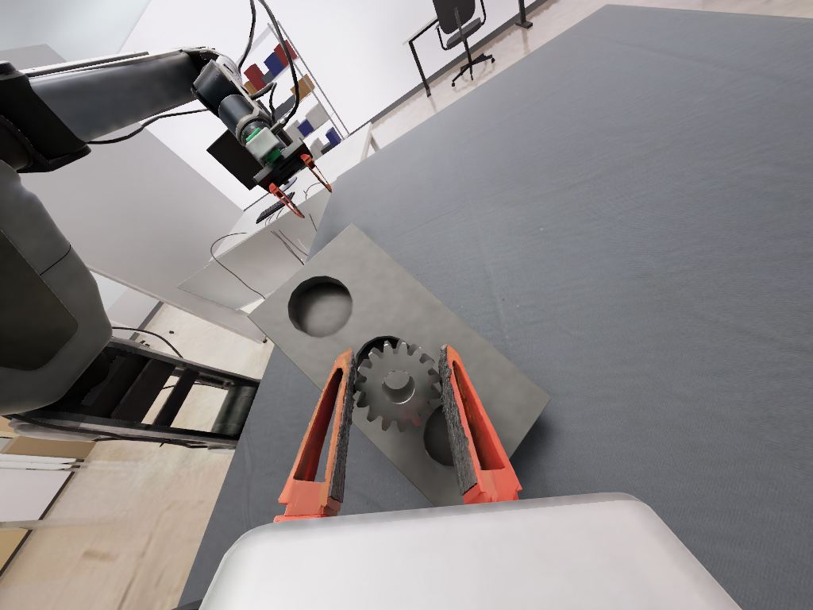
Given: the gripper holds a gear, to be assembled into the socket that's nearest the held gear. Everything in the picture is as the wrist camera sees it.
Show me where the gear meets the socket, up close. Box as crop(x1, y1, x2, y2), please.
crop(290, 300, 460, 470)
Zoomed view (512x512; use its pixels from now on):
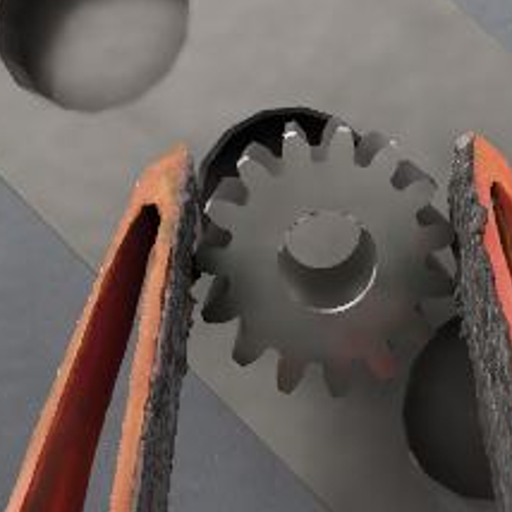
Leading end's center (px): (321, 227)
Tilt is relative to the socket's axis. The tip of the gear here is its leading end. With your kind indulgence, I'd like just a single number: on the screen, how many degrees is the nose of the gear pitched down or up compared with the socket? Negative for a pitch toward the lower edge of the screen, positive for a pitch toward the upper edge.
+9°
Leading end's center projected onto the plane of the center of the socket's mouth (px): (318, 219)
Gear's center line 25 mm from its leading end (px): (327, 260)
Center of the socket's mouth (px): (290, 206)
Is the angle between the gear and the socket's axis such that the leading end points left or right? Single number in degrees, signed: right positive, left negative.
-1
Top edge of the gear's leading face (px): (323, 116)
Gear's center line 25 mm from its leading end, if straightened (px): (325, 236)
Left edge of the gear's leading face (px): (210, 228)
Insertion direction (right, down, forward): [-0.06, 0.23, 0.97]
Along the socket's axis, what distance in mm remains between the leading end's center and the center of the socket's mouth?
Hard to tell from nearly end-on: about 19 to 38 mm. A side view would settle it.
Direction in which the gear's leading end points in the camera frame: [-0.08, 0.08, 0.99]
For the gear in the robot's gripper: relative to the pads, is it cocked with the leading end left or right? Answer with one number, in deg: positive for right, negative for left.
0
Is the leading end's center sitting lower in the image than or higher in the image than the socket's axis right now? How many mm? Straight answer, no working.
Lower, 3.1 mm
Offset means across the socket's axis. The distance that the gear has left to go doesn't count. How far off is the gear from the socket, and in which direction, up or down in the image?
3.1 mm down
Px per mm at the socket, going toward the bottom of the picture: 4.4
